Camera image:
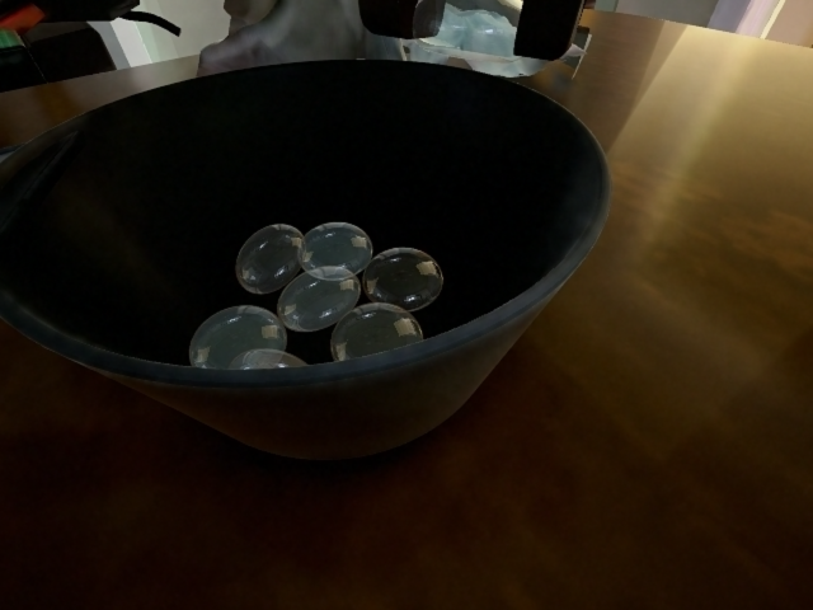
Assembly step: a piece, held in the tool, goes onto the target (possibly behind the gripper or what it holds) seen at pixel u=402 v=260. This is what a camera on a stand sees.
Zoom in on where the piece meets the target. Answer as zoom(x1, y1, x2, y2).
zoom(250, 0, 740, 490)
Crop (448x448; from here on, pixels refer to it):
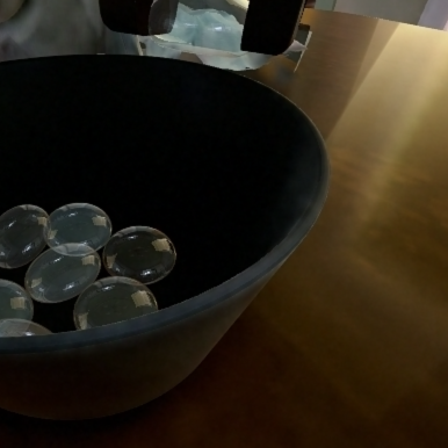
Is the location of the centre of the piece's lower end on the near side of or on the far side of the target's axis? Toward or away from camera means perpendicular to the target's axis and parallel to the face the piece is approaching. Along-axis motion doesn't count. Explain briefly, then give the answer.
Leading end at (198, 50), target at (138, 238)
Gap along the axis ≈ 41.0 mm
Pushed straight on, it lands at (183, 235)
Its miss has a component of 3.6 px to the far side
Scale that way ≈ 2.6 px/mm
Offset = 3.6 / 2.6 = 1.4 mm
Answer: Far side
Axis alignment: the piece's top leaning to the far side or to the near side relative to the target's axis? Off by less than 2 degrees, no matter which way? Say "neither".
Far side
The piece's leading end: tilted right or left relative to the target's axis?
Left
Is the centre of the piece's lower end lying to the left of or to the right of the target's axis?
Right
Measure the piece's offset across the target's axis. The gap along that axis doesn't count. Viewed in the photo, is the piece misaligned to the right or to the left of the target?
Right
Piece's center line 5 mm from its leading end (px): (205, 14)
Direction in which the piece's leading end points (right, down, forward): [-0.11, 0.79, 0.60]
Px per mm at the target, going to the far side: 2.6
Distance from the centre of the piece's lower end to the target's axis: 11.1 mm
